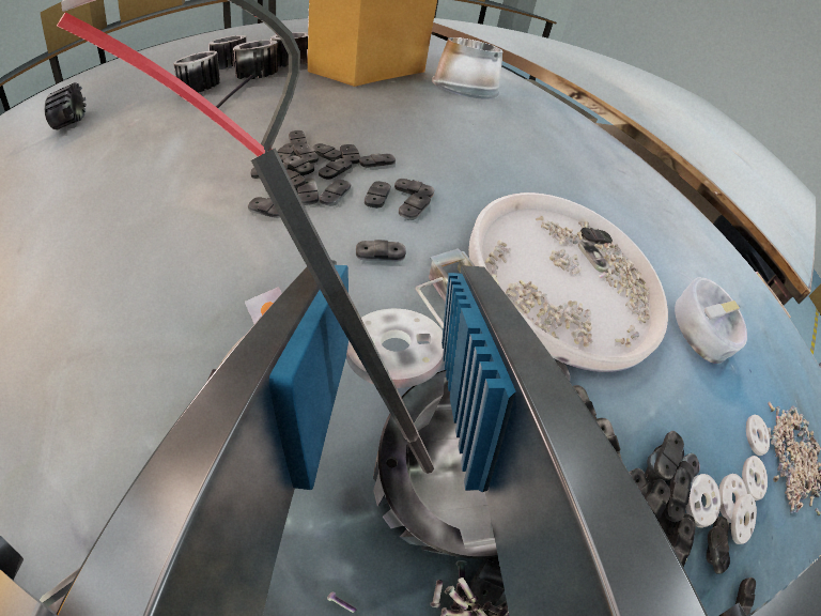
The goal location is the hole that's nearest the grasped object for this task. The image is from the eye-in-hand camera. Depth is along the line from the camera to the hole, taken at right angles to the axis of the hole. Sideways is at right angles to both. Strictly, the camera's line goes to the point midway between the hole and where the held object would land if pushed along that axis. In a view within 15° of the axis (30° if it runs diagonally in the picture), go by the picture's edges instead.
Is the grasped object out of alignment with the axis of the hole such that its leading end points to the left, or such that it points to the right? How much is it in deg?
11° right

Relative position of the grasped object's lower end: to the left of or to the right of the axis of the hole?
Left

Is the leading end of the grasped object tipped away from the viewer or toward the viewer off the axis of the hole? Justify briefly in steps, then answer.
Leading end at x=395, y=348
10 mm back along its center line: x=396, y=318
If it were straight, that would be at x=399, y=326
The difference has a component of 6.2 px away from the viewer
At about 3.63 px/mm, that's 6.2 / 3.63 = 1.7 mm
Its rear end leans asin(1.7 / 10) = 10° that way, so its leading end points toward the viewer
So: Toward

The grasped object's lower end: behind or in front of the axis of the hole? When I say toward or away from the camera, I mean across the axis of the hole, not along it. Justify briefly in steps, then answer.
Leading end at x=395, y=348, hole at x=483, y=456
Gap along the axis ≈ 4.6 mm
Pushed straight in, it lands at x=393, y=356
Its miss has a component of 46.0 px away from the viewer
Scale that way ≈ 3.61 px/mm
Offset = 46.0 / 3.61 = 12.7 mm
So: Behind
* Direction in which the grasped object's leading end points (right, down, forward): [-0.05, 0.77, 0.63]
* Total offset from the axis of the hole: 34.7 mm
